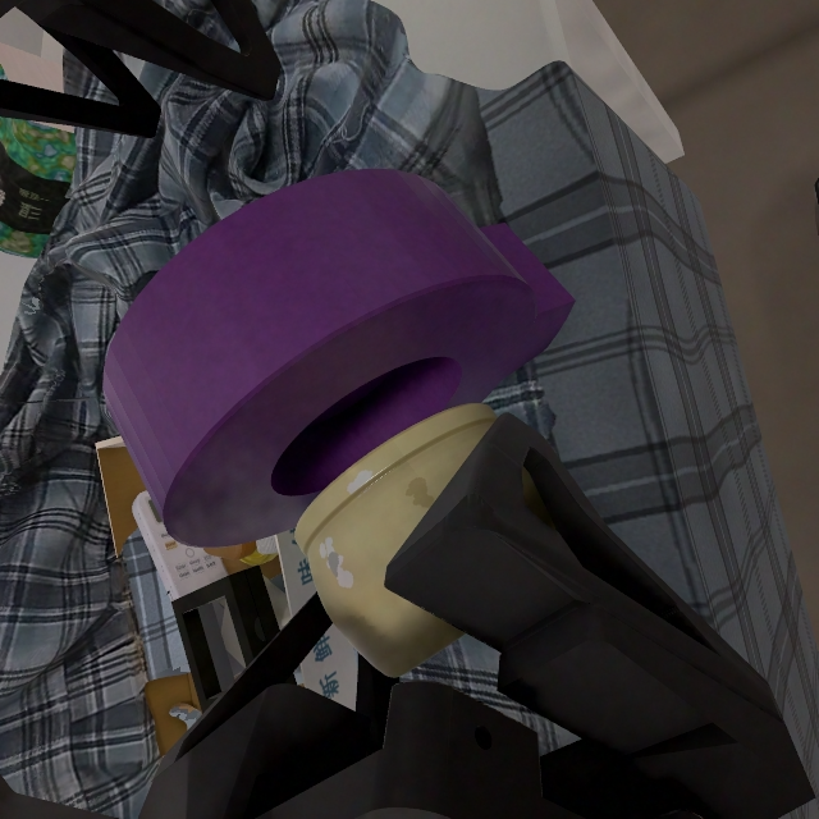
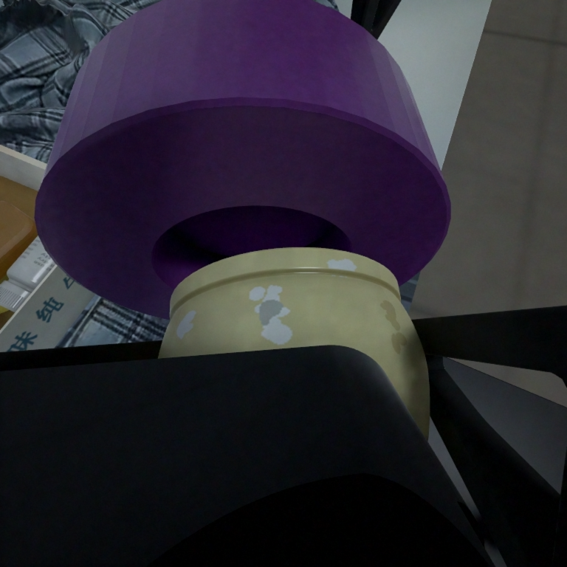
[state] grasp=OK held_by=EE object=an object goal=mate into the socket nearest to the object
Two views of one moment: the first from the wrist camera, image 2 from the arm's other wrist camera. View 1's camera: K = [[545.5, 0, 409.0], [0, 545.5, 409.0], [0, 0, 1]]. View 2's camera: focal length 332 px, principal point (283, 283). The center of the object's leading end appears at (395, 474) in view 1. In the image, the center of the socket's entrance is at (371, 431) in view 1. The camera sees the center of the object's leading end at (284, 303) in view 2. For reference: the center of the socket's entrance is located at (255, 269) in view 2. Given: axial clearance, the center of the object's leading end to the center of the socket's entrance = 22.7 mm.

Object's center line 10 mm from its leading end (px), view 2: (287, 332)
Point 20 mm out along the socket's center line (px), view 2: (257, 315)
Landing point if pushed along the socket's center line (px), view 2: (280, 244)
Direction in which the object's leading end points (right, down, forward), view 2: [-0.07, -0.90, 0.44]
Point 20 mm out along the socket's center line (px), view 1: (402, 476)
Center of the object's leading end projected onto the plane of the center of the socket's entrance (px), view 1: (357, 416)
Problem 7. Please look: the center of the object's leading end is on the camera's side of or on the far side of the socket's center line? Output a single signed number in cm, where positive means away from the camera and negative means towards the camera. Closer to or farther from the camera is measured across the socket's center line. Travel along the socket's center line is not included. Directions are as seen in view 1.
-1.97
